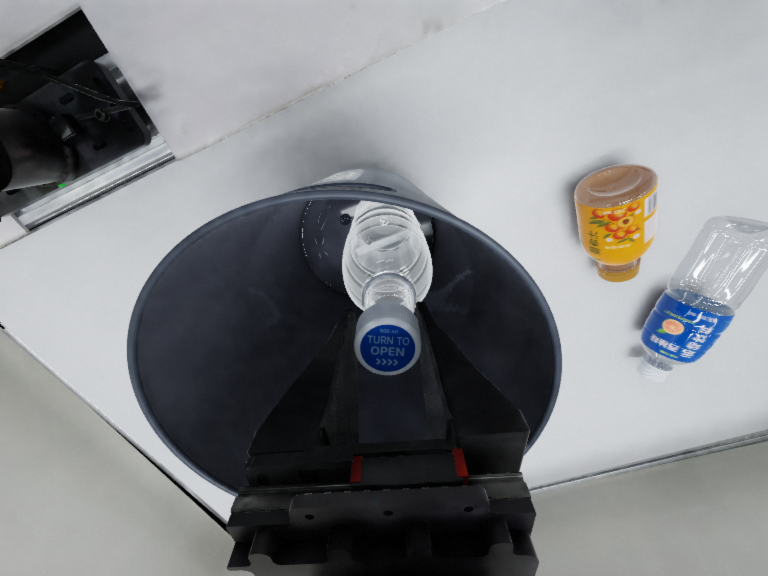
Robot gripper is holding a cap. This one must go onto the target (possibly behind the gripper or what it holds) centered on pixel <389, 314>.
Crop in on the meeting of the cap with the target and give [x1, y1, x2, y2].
[340, 260, 450, 370]
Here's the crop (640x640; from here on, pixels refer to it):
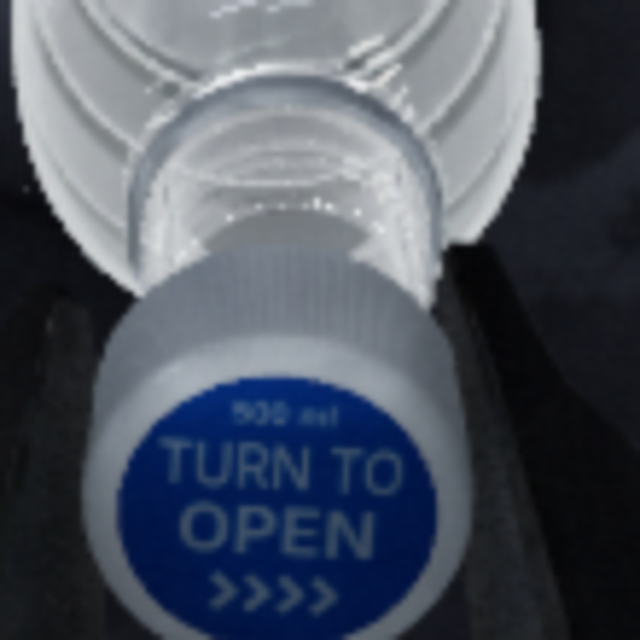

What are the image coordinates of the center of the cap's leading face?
(278, 410)

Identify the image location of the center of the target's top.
(290, 317)

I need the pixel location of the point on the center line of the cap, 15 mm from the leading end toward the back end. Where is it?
(277, 506)

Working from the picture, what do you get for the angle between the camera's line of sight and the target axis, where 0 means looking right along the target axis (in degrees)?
31°

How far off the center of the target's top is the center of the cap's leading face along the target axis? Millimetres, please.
12.4 mm

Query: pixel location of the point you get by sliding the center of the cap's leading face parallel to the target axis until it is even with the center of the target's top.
(275, 332)
